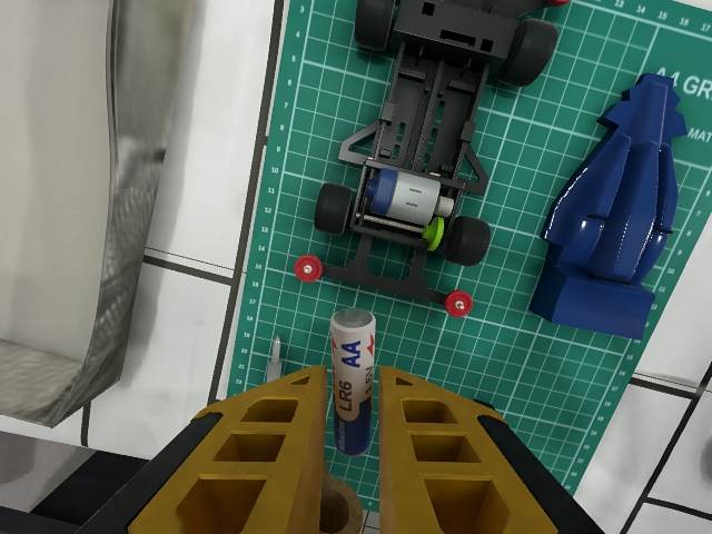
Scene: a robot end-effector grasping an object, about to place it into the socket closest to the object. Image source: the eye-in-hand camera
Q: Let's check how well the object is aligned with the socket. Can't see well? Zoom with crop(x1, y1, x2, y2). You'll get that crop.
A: crop(240, 274, 500, 534)
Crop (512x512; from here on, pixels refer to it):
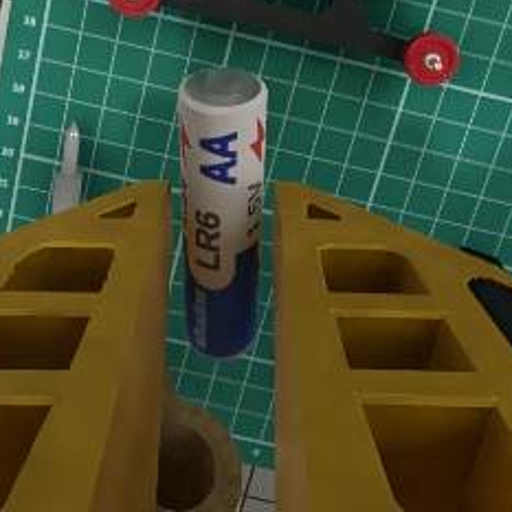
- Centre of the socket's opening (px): [176, 464]
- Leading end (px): [221, 328]
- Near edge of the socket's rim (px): [164, 508]
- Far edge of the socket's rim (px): [186, 426]
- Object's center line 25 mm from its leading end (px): [222, 217]
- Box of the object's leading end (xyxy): [184, 296, 257, 365]
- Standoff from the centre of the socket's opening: 30.6 mm
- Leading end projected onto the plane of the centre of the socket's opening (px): [185, 464]
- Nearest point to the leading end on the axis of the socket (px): [212, 328]

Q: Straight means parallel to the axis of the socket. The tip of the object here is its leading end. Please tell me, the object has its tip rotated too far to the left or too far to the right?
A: Too far to the right.

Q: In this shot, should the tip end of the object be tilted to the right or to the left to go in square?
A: It should be tilted to the left.

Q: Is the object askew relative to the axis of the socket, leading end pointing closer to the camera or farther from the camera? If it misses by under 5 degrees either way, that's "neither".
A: Farther

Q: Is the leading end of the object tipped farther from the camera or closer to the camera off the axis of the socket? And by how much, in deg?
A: 11 degrees farther
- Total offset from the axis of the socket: 1.7 mm
